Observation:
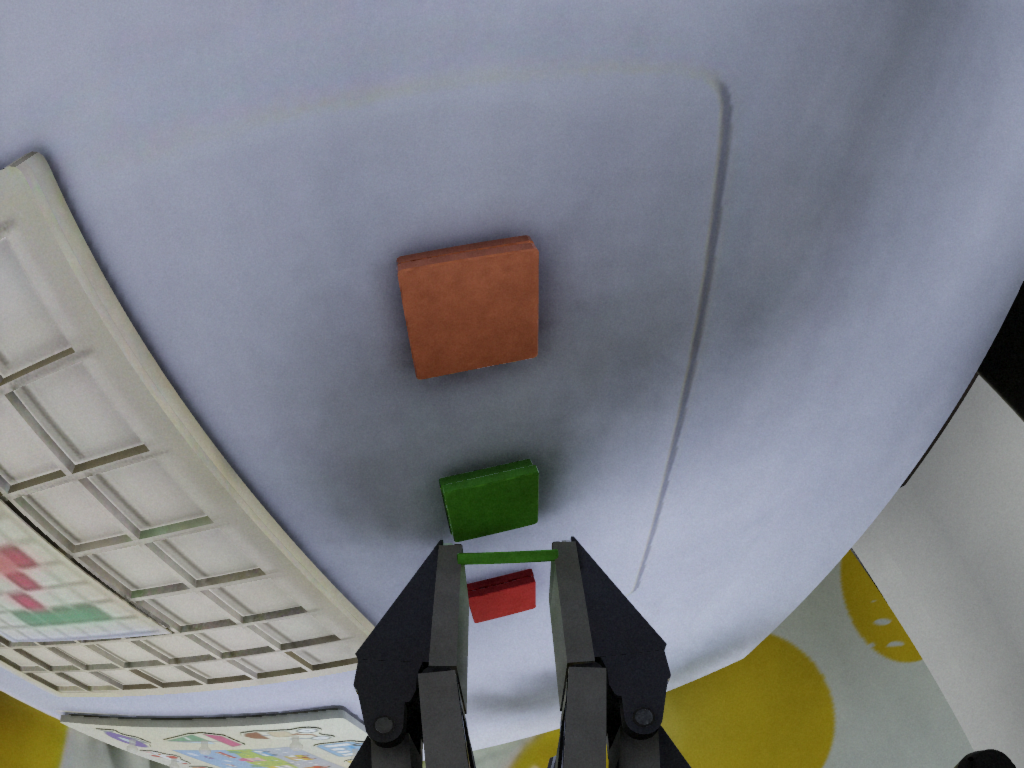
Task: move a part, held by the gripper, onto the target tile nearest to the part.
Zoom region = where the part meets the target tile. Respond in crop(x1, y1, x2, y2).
crop(420, 390, 650, 620)
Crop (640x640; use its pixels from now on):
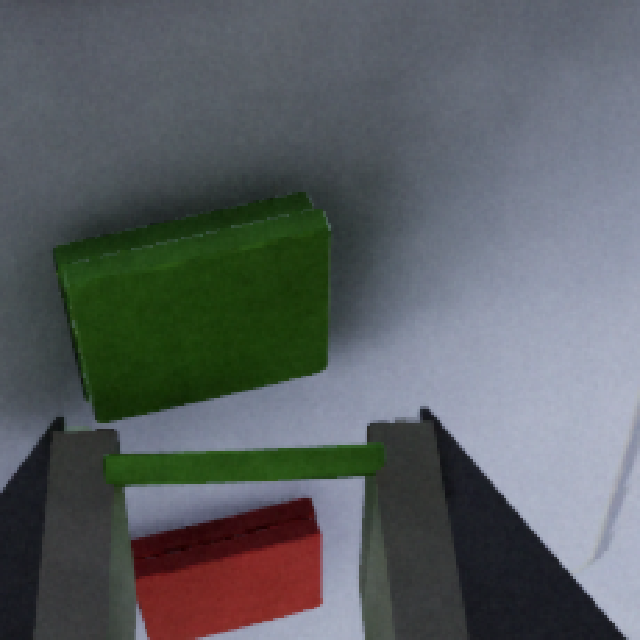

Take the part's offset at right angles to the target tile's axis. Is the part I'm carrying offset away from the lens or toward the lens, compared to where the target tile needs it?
It's offset away from the lens.

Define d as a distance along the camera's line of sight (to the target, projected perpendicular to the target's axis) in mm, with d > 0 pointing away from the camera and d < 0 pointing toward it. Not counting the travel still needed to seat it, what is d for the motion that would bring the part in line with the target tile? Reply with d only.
-5.7

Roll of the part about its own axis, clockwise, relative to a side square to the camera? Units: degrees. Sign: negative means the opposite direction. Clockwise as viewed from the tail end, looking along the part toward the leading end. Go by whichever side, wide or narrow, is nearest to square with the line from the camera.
2

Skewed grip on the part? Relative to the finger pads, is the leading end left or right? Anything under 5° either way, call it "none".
none

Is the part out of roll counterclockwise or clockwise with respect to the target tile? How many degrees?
Counterclockwise, 1°

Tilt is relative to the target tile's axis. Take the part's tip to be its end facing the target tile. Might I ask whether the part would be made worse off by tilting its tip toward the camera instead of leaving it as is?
Yes

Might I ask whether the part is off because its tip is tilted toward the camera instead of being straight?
Yes

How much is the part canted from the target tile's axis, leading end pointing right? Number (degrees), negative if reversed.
15

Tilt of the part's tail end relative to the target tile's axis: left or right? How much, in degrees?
Left, 15°
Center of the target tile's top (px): [207, 334]
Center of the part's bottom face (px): [240, 451]
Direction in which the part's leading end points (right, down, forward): [-0.04, -0.94, 0.33]
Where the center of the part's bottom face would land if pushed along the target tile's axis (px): [214, 363]
